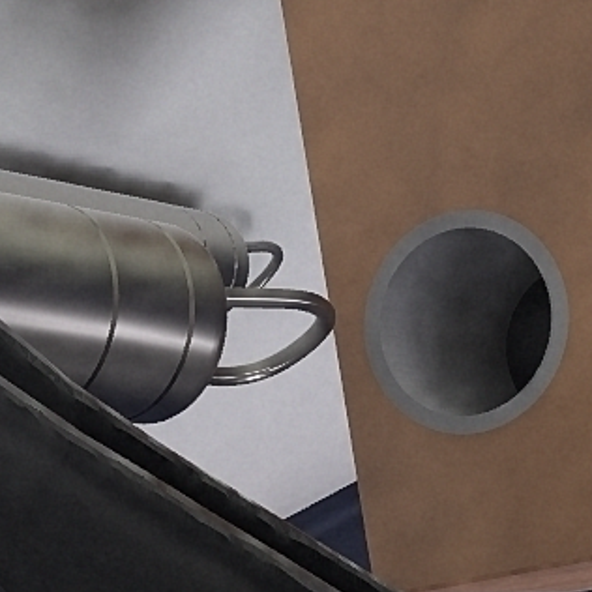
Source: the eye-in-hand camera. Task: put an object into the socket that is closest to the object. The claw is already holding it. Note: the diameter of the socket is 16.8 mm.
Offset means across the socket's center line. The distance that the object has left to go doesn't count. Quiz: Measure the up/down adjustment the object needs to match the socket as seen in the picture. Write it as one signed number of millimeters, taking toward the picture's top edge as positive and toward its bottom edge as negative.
+4.3 mm
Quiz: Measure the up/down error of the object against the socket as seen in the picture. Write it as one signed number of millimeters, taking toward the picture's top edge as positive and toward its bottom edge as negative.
-4.3 mm
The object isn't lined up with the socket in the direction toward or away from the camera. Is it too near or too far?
Too far
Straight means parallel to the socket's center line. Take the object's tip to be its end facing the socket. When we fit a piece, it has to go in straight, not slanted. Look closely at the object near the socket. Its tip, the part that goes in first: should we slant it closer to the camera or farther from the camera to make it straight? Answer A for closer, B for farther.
B
